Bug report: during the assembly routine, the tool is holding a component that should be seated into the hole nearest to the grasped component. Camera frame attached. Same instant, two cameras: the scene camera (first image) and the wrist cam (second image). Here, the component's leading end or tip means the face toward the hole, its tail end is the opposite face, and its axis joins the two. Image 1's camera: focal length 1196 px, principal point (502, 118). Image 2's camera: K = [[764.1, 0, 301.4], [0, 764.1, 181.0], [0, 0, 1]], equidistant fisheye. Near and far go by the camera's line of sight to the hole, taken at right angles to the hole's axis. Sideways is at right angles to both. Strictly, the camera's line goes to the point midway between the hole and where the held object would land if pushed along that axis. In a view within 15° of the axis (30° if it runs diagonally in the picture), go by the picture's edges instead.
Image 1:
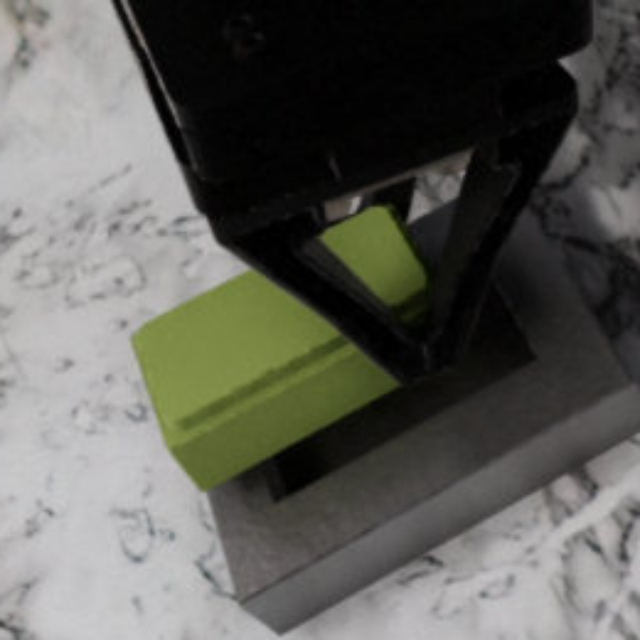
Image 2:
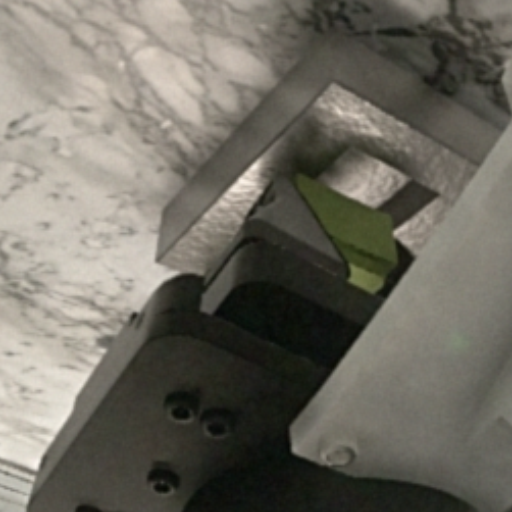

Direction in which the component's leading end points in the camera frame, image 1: [0.19, 0.68, 0.71]
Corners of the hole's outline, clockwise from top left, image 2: (223, 263), (351, 146), (441, 194), (307, 298)
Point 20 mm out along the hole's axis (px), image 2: (328, 287)

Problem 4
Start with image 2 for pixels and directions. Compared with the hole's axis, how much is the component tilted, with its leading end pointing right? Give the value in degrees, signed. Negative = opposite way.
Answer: -1.2

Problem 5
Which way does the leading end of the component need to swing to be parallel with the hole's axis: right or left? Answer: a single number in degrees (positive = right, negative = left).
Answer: +1.2
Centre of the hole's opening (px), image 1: (381, 371)
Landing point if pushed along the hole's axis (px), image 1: (323, 377)
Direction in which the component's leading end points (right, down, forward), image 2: [-0.02, -0.67, 0.74]
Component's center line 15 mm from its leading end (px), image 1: (292, 328)
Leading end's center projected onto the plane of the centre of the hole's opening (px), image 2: (285, 245)
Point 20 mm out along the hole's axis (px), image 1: (350, 328)

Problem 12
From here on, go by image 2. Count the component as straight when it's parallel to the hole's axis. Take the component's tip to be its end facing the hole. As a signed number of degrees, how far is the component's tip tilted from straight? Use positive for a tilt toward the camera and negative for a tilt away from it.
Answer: -5.5°
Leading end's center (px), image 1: (313, 365)
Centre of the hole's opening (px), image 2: (327, 231)
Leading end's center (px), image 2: (285, 260)

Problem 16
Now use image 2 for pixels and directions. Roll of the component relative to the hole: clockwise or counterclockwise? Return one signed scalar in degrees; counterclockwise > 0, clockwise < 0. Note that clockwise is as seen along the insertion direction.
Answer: +3.1

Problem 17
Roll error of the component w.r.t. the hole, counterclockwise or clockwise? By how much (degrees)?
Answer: 3.1° counterclockwise
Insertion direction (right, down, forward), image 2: [0.00, -0.74, 0.67]

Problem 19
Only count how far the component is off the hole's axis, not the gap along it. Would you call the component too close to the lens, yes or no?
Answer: No

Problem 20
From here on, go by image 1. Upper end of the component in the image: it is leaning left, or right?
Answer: right

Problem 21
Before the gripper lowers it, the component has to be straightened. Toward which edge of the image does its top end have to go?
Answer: Left
